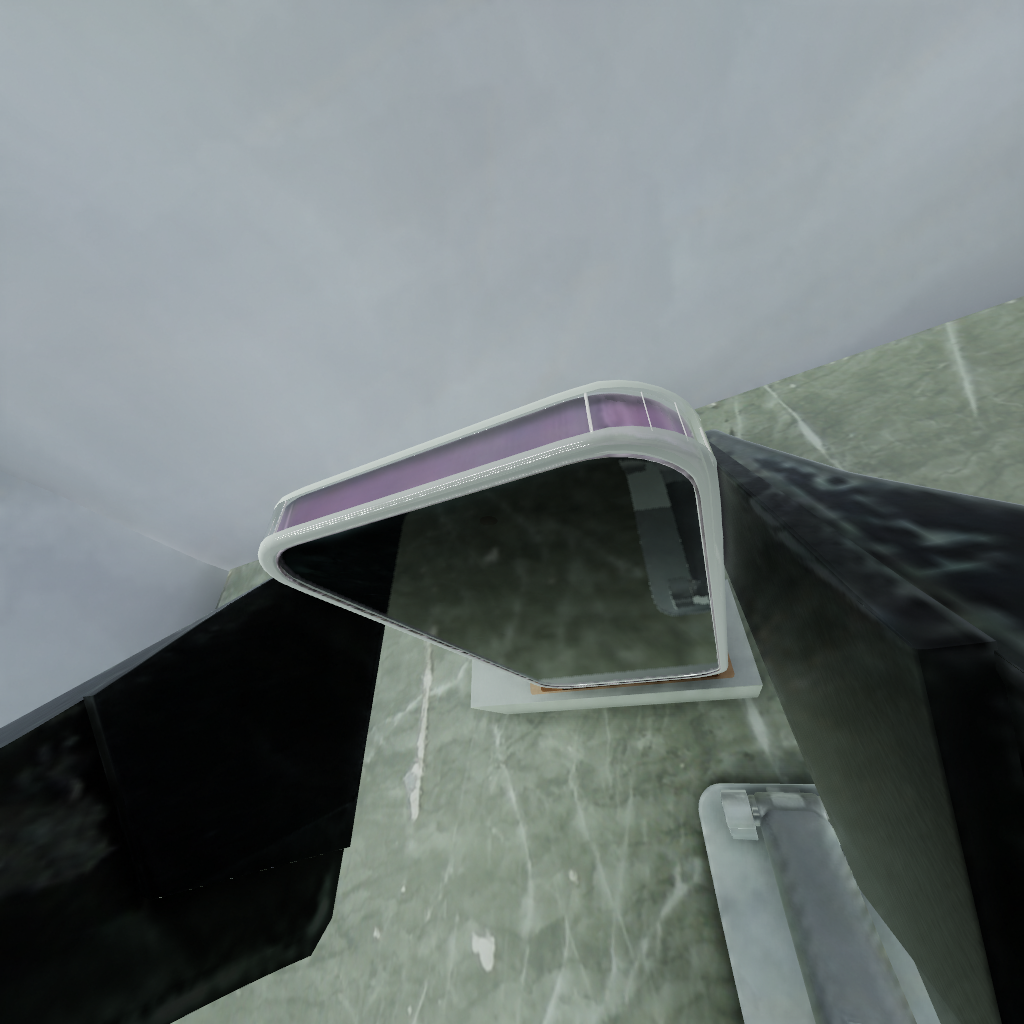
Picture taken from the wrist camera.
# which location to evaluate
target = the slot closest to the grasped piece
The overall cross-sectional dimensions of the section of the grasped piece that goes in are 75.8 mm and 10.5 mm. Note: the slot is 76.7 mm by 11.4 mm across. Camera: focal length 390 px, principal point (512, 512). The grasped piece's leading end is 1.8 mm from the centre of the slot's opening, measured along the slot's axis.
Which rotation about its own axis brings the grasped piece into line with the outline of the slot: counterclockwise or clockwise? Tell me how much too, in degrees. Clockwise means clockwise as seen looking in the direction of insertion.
0°

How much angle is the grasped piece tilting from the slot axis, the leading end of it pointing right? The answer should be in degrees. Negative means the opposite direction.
-1
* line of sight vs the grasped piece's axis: 14°
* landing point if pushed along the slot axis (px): (629, 671)
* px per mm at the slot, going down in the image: 2.4
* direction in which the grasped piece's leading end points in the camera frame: [0.43, 0.49, 0.76]

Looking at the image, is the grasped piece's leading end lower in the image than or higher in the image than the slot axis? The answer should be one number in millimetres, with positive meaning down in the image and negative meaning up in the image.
0.5

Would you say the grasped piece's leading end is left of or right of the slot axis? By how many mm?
right, 3.8 mm

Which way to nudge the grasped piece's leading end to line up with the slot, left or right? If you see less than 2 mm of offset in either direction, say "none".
left
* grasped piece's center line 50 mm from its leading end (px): (599, 644)
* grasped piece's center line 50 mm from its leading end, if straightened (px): (597, 646)

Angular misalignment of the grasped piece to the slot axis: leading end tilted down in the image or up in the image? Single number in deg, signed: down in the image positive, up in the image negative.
1
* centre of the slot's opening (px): (621, 671)
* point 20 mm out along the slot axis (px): (609, 662)
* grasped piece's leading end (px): (629, 670)
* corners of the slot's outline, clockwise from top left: (539, 666), (711, 647), (719, 676), (541, 692)
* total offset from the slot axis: 3.8 mm
